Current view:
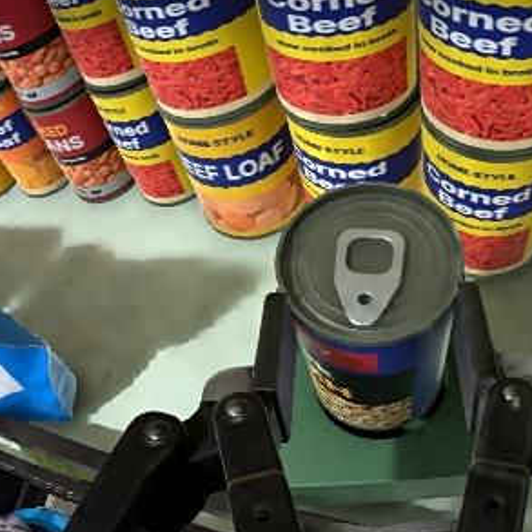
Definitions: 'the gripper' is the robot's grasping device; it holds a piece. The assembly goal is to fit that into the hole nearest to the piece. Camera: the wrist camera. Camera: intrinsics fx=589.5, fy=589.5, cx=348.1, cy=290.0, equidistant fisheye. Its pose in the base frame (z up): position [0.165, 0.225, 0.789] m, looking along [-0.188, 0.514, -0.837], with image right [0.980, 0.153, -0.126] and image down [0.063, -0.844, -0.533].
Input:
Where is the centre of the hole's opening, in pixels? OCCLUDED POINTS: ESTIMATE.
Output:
(380, 374)
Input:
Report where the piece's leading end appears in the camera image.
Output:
(377, 367)
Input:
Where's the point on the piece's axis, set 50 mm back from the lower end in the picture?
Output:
(373, 309)
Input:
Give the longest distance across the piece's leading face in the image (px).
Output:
132 px
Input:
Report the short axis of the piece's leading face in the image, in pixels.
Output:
121 px
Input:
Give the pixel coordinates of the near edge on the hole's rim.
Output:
(392, 438)
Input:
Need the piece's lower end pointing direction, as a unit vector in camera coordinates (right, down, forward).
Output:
[0.07, 0.49, 0.87]
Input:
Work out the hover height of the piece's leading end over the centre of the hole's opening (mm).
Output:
7.3 mm
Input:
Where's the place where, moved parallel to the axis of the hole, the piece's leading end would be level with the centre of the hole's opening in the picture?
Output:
(378, 374)
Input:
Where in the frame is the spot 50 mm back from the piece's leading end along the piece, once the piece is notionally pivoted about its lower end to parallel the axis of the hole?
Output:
(364, 302)
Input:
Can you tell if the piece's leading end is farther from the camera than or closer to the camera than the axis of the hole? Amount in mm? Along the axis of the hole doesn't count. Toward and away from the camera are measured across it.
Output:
Farther, 0.2 mm
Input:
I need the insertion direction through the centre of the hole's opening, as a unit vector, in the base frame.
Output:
[0.00, 0.00, -1.00]
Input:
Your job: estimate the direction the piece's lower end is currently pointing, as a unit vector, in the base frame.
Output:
[-0.06, 0.04, -1.00]
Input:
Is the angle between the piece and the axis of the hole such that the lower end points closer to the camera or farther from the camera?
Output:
Farther
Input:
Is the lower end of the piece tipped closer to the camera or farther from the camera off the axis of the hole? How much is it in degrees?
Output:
Farther, 3.4°
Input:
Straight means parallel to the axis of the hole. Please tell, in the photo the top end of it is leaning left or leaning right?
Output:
right
